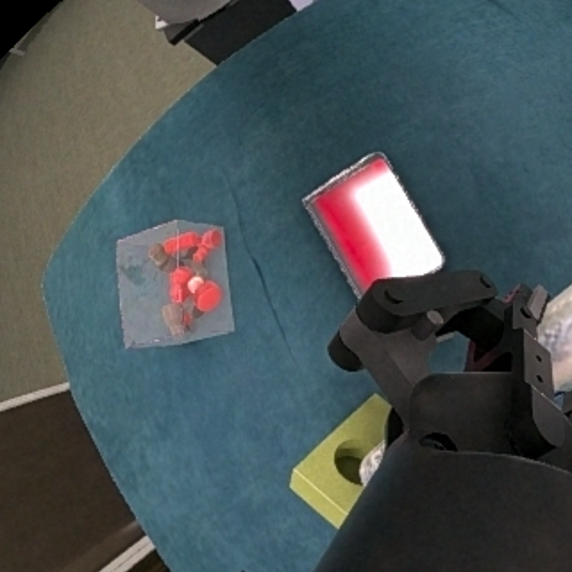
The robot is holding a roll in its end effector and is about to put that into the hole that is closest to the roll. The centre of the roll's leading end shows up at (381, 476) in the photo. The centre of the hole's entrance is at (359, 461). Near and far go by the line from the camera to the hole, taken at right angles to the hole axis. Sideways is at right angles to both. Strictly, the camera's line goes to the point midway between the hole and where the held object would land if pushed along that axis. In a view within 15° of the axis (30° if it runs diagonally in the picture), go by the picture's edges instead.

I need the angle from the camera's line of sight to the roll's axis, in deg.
37
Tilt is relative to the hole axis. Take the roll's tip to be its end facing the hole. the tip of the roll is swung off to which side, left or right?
left
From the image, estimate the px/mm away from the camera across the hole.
1.2
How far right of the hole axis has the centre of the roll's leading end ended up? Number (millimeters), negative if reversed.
18.7
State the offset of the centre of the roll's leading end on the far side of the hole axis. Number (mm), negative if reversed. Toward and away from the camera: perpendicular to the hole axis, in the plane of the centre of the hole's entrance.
-5.2
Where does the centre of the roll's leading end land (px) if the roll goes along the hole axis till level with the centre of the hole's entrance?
(378, 480)
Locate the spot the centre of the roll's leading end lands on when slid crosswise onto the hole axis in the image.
(361, 457)
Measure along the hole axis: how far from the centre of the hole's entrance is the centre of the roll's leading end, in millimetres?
Hard to tell from this far: about 0 to 28 mm. A closer look would help.
